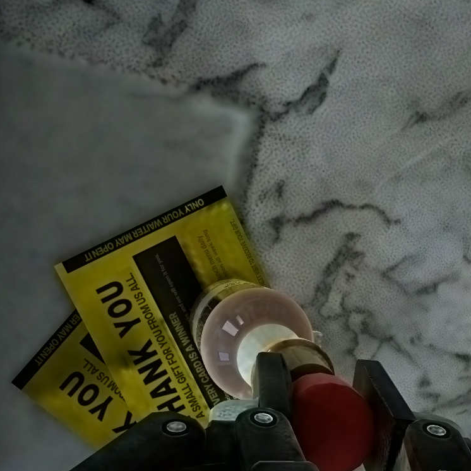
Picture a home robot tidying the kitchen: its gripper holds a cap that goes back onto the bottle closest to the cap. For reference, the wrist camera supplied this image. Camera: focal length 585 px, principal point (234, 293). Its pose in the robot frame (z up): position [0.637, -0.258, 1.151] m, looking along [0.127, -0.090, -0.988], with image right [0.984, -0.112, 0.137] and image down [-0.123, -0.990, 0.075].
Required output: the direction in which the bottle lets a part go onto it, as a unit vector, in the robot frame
[0.00, 0.00, -1.00]

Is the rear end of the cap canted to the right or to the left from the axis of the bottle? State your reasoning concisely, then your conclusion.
Leading end at (318, 415)
10 mm back along its center line: (325, 426)
If it were straight, that would be at (329, 426)
The difference has a component of 3.9 px to the left
At about 3.79 px/mm, that's 3.9 / 3.79 = 1.0 mm
Its rear end leans asin(1.0 / 10) = 6° that way, so its leading end points to the right
=> left

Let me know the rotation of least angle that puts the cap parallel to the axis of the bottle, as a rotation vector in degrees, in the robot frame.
[1, 6, 0]

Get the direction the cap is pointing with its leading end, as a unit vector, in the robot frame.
[0.10, -0.02, -0.99]

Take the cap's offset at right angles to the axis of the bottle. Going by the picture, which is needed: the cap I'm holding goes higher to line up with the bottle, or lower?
higher

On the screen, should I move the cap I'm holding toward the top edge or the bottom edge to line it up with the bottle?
top
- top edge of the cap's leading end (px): (318, 372)
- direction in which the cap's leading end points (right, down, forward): [-0.03, -0.06, 1.00]
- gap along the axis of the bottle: 5.1 mm
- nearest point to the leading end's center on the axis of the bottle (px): (314, 399)
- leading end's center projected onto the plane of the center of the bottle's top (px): (313, 410)
